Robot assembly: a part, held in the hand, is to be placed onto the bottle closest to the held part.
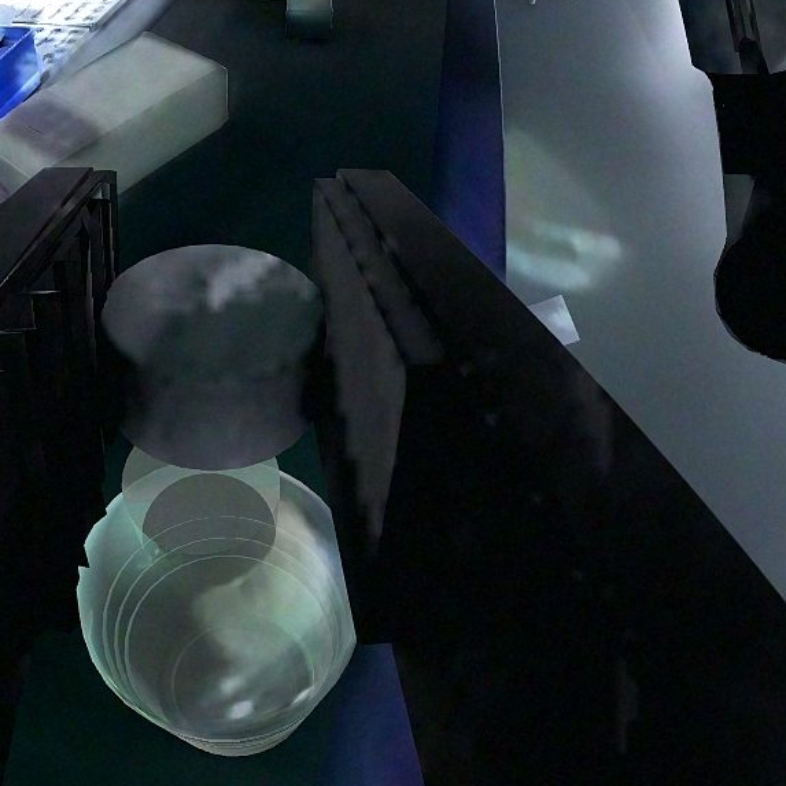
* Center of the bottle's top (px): (200, 480)
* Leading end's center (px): (213, 395)
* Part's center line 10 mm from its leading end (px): (212, 330)
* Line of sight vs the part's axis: 45°
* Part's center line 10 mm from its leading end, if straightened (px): (209, 345)
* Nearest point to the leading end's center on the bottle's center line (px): (191, 419)
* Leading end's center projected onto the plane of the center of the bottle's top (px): (218, 458)
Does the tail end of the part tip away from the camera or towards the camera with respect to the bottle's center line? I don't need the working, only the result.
Away
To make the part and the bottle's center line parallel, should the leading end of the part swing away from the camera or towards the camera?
Away
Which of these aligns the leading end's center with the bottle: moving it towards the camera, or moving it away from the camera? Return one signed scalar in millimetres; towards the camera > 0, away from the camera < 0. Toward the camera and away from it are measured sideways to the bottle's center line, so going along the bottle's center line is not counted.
3.0
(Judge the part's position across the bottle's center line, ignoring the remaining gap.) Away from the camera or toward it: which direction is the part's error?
Away from the camera.
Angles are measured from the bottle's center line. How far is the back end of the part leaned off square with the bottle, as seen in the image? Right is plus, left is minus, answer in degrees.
3°
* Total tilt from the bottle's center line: 13°
